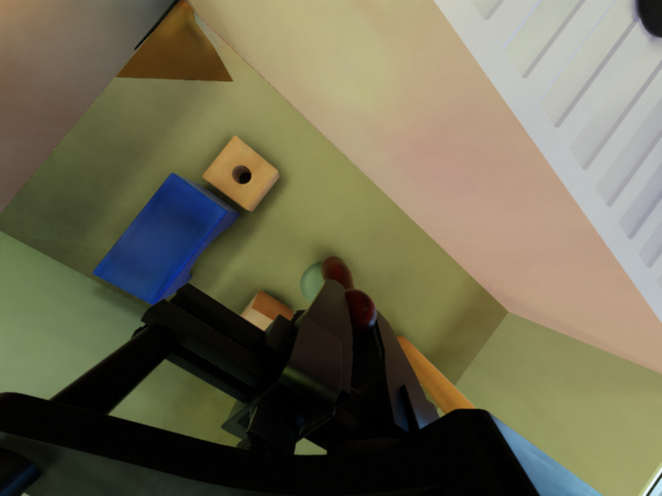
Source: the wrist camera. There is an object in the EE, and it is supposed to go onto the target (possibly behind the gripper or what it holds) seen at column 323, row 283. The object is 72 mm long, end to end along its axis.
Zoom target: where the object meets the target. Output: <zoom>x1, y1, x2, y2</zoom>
<zoom>270, 200, 410, 340</zoom>
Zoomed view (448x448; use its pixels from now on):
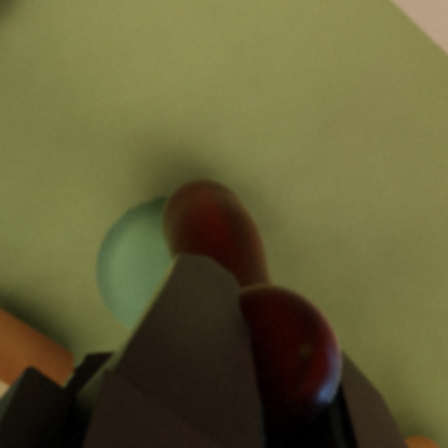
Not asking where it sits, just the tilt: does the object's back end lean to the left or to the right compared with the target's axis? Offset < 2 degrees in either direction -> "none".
Left
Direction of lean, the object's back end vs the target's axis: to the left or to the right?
Left
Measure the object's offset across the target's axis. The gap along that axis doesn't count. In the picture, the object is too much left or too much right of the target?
Too much right
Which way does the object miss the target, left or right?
right
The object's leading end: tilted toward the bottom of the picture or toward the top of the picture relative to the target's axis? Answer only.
Up
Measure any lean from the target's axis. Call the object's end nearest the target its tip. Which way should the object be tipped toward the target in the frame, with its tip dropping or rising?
dropping
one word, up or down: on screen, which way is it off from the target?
up
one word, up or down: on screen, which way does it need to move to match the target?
down
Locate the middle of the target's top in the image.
(170, 268)
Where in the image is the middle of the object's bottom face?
(199, 213)
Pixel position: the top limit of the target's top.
(169, 196)
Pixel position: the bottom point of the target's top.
(170, 339)
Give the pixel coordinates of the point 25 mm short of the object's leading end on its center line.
(219, 252)
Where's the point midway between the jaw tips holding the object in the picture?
(235, 348)
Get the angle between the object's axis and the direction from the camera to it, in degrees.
19
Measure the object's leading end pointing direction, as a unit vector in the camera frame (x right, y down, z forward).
[-0.14, -0.20, 0.97]
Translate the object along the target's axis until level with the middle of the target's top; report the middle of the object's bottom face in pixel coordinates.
(197, 210)
